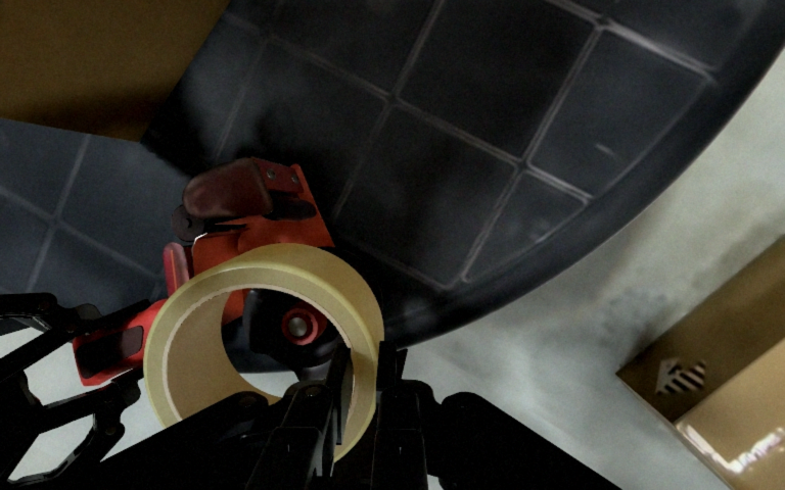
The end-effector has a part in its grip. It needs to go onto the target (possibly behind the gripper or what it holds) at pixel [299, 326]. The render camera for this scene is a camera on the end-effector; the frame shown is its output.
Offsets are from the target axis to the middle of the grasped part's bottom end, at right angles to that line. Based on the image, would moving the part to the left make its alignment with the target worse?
No

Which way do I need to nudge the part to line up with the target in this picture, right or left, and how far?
Left, 1.3 mm

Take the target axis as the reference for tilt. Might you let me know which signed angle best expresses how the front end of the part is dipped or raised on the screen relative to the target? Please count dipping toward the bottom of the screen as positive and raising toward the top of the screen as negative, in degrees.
-4°

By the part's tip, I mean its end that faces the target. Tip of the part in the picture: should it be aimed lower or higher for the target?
lower

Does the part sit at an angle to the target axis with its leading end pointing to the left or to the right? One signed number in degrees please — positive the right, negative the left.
-7

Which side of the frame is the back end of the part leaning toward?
Right

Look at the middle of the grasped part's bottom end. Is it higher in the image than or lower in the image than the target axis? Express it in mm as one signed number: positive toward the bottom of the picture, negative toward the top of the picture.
-1.0

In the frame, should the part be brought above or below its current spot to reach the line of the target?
Below

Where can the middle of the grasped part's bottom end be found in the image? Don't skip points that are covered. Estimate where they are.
(292, 332)

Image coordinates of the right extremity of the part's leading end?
(383, 332)

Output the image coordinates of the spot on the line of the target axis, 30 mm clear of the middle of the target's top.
(277, 345)

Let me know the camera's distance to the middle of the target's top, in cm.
22.8 cm

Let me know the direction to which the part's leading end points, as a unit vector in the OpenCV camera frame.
[0.01, -0.16, 0.99]

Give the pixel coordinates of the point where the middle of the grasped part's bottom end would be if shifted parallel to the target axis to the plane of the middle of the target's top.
(301, 325)
